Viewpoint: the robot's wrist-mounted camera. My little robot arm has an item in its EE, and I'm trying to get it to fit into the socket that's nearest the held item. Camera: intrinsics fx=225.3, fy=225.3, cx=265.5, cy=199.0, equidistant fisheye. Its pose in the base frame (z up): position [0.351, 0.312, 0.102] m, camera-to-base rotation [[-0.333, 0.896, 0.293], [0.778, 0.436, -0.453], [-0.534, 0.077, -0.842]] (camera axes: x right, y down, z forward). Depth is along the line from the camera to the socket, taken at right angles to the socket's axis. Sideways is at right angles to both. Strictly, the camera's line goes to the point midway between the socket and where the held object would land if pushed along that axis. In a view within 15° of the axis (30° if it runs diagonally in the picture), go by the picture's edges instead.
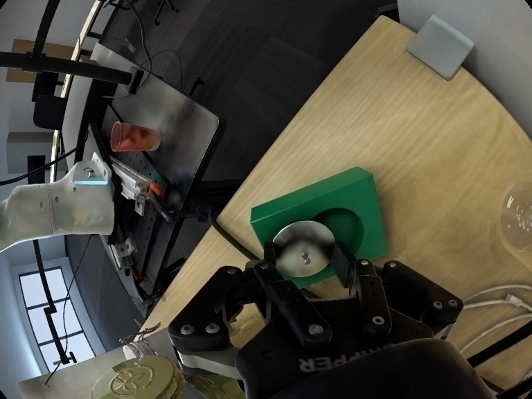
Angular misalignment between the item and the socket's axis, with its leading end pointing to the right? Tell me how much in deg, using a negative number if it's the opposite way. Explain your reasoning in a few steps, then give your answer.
Leading end at (302, 245)
20 mm back along its center line: (306, 259)
If it were straight, that would be at (306, 259)
The difference has a component of 0.3 px to the left
At about 1.4 px/mm, that's 0.3 / 1.4 = 0.2 mm
Its rear end leans asin(0.2 / 20) = 1° that way, so its leading end points to the right
Final answer: 1

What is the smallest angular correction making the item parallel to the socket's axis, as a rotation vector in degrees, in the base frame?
[-1, 0, 0]

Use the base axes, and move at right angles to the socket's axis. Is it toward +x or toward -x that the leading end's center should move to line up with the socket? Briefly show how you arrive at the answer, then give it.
Move to the right ≈ 25.0 mm, along [-0.73, 0.55, -0.40]
Move away from the viewer ≈ 7.8 mm, along [0.68, 0.59, -0.43]
x: 25.0 × -0.73 + 7.8 × 0.68 = -12.9 mm
Final answer: -x
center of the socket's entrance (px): (333, 239)
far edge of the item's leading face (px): (312, 266)
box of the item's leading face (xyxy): [272, 219, 329, 269]
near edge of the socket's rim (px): (321, 211)
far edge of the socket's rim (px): (343, 262)
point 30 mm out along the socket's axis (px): (345, 259)
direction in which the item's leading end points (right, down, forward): [-0.02, -0.32, 0.95]
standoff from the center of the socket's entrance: 0.7 mm
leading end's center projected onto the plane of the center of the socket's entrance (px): (301, 245)
